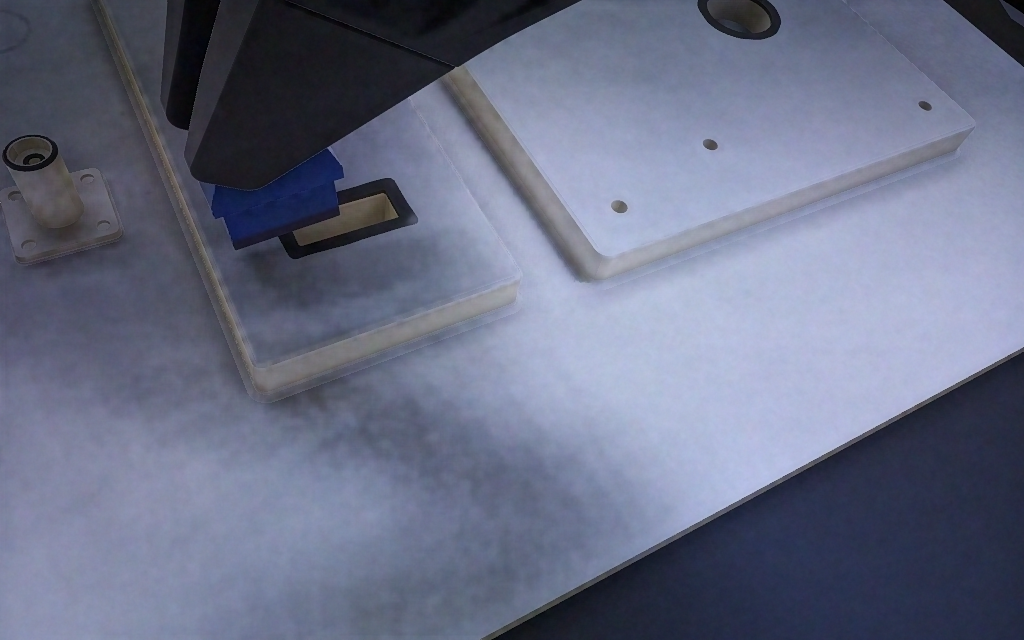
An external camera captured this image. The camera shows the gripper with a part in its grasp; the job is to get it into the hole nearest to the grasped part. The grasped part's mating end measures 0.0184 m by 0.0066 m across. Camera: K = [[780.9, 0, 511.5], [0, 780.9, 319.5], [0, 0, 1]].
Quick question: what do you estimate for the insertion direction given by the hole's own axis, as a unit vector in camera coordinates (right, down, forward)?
[-0.15, 0.55, 0.82]
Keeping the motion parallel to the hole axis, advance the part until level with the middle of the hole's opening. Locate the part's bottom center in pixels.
(285, 240)
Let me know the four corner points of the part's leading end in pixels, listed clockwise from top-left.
(223, 224), (326, 190), (340, 215), (235, 250)
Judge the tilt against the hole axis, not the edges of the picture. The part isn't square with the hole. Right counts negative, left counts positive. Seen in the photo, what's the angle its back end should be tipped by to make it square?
-5°
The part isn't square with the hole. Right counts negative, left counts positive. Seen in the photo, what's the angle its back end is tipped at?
5°
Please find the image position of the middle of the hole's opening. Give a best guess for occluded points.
(343, 216)
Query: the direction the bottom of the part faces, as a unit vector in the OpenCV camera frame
[-0.05, 0.59, 0.80]
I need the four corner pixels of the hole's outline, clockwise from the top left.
(284, 216), (384, 188), (400, 216), (299, 247)
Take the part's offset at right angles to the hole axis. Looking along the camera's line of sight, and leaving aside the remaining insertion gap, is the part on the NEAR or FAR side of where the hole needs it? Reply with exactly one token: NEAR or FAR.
NEAR
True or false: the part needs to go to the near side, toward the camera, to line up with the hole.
False
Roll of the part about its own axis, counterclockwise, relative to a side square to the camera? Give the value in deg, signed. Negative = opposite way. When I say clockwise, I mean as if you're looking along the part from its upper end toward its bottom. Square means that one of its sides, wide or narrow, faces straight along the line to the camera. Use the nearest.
9
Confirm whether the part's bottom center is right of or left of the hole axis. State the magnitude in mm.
10.5 mm left
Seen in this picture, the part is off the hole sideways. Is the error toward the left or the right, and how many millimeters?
Toward the left, 10.5 mm
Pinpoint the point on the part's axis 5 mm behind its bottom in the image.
(276, 198)
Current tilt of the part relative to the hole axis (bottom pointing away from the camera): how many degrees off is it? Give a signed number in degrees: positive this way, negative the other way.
-3
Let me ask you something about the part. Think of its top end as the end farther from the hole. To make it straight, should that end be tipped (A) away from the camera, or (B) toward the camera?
B
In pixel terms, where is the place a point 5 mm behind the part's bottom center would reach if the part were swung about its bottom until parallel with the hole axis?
(279, 199)
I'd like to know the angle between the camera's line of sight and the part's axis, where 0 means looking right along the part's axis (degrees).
45
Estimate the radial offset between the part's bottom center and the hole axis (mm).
11.6
